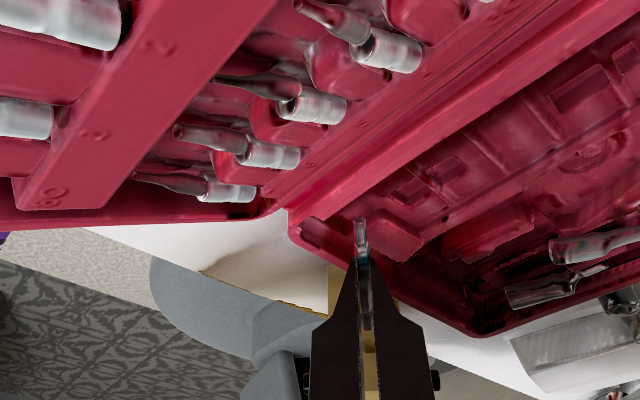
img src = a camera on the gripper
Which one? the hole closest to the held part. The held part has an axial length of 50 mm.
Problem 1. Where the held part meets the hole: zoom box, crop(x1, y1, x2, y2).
crop(320, 260, 430, 370)
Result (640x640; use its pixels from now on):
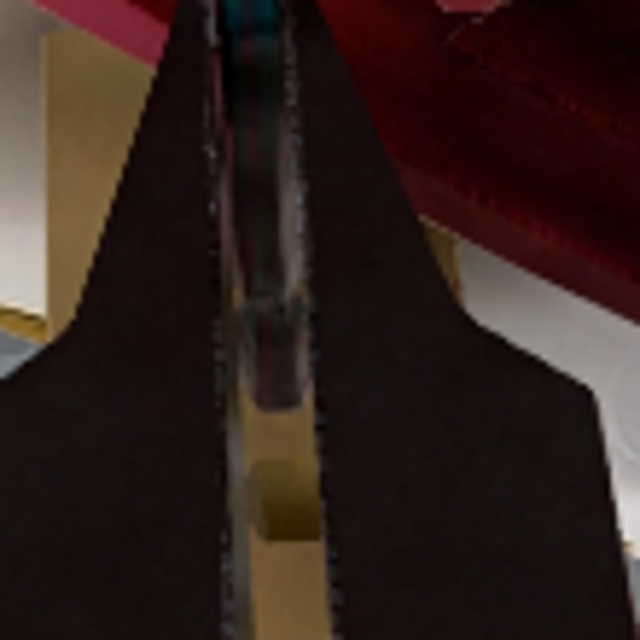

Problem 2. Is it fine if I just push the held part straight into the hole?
Not yet. Tilt the held part's rear end 14 degrees to the near side, pivoting on its leading end. Then push it straight in.

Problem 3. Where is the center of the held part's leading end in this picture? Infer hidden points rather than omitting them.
[278, 388]

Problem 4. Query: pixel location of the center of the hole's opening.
[288, 499]

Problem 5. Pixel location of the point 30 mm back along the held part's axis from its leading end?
[257, 41]

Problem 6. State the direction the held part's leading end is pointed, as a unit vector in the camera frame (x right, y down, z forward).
[0.10, 0.82, 0.57]

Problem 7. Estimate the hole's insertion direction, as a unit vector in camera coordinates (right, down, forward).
[0.12, 0.65, 0.75]

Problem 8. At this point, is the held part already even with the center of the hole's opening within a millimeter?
no

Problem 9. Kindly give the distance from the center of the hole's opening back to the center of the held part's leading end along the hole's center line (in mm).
18.0 mm

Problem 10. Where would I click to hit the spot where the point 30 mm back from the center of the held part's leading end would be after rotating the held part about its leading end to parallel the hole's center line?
[254, 144]

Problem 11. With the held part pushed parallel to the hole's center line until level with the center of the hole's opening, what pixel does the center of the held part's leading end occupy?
[289, 505]
